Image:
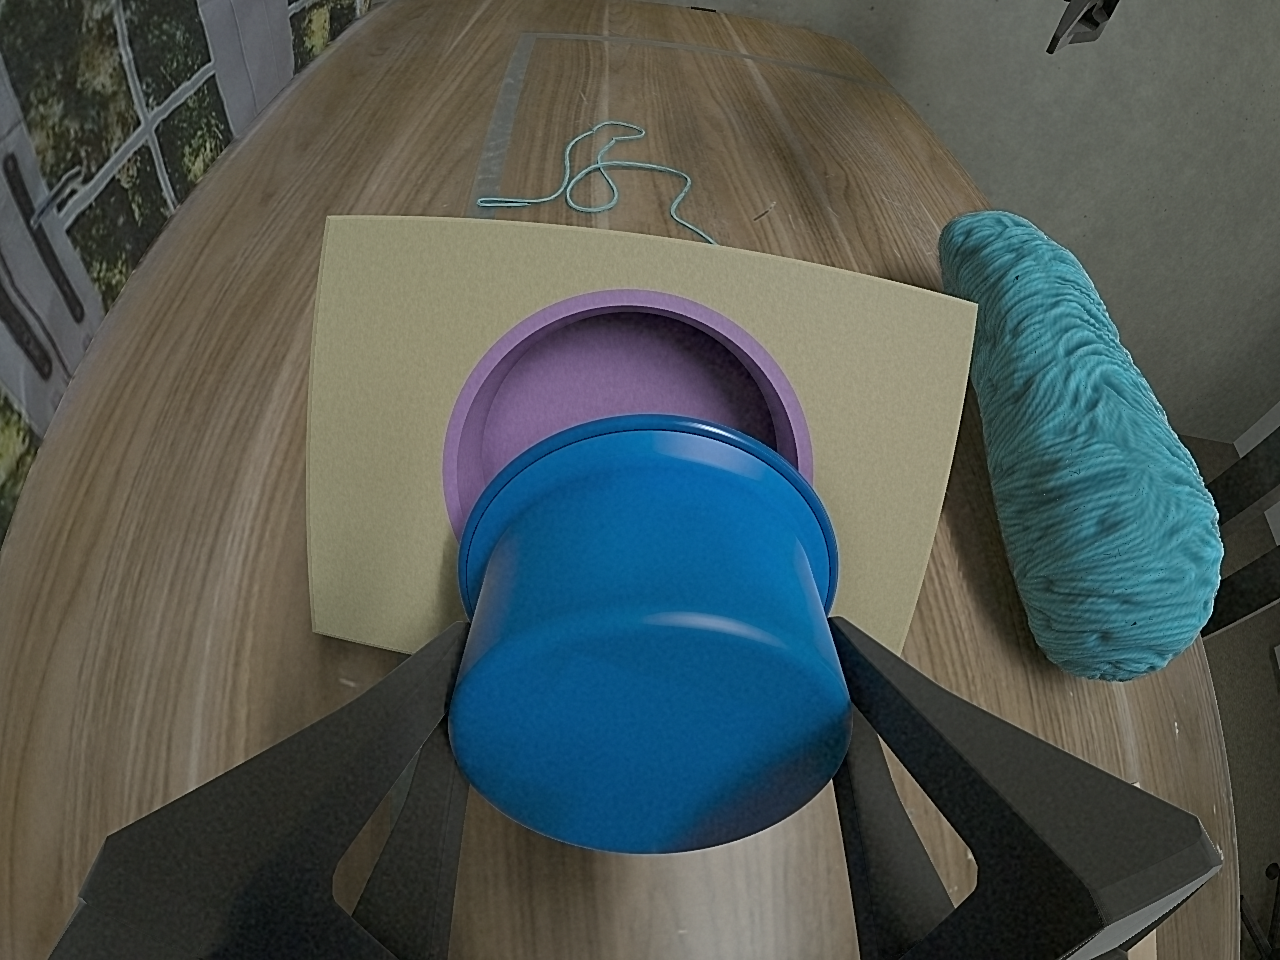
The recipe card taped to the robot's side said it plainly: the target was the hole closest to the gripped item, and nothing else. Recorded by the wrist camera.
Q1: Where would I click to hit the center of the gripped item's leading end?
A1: (648, 591)
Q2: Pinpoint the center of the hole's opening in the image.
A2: (626, 482)
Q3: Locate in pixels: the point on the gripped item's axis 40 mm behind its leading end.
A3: (650, 740)
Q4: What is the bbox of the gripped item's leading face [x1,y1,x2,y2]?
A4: [459, 412, 836, 714]
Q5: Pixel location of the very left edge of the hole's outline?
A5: (456, 475)
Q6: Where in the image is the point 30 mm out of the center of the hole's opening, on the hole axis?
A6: (621, 518)
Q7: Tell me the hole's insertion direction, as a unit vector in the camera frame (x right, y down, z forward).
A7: [0.01, -0.22, 0.98]
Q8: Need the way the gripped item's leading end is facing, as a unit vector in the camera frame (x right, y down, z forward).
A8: [0.00, -0.46, 0.89]
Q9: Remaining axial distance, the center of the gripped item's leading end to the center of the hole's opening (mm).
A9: Unclear from nearly end-on: roughly 9 to 24 mm. A side view would help.
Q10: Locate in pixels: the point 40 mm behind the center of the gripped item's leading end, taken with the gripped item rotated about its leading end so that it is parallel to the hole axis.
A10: (649, 693)
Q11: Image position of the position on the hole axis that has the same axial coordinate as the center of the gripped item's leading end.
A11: (623, 504)
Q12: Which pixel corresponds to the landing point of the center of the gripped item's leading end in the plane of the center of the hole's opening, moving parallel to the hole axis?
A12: (647, 560)
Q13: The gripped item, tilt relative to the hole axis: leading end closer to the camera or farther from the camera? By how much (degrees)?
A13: Closer, 15°
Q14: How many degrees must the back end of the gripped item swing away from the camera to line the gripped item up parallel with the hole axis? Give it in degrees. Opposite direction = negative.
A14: -15
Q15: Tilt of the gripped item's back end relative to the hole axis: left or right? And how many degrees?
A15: Right, 1°
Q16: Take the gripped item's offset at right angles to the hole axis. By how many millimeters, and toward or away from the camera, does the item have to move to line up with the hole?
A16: 19 mm toward the camera.
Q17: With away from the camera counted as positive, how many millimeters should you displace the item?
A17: -19 mm
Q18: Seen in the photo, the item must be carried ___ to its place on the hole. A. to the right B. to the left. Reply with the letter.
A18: B
